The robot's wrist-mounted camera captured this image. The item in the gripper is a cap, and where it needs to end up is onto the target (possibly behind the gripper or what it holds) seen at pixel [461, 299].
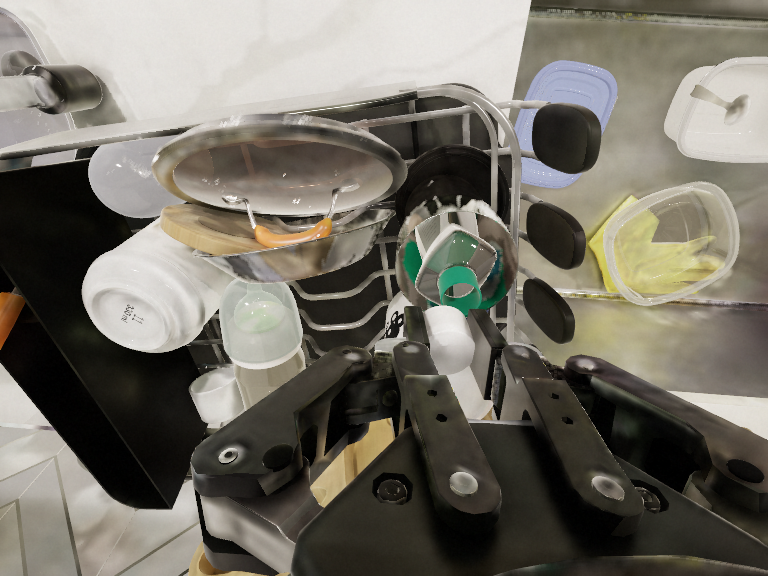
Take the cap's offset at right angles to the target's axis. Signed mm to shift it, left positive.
-11 mm
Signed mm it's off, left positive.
11 mm
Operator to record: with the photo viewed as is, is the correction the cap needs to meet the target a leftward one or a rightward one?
Rightward
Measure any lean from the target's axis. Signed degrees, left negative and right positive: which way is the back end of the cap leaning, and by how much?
+5°
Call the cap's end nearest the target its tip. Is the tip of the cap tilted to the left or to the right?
The tip is tilted to the left.
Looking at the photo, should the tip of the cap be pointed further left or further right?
It should be pointed further right.
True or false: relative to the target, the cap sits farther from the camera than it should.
False
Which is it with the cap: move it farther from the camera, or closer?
Move it farther from the camera, 3 mm.
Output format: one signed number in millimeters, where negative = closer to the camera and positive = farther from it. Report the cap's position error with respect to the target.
-3
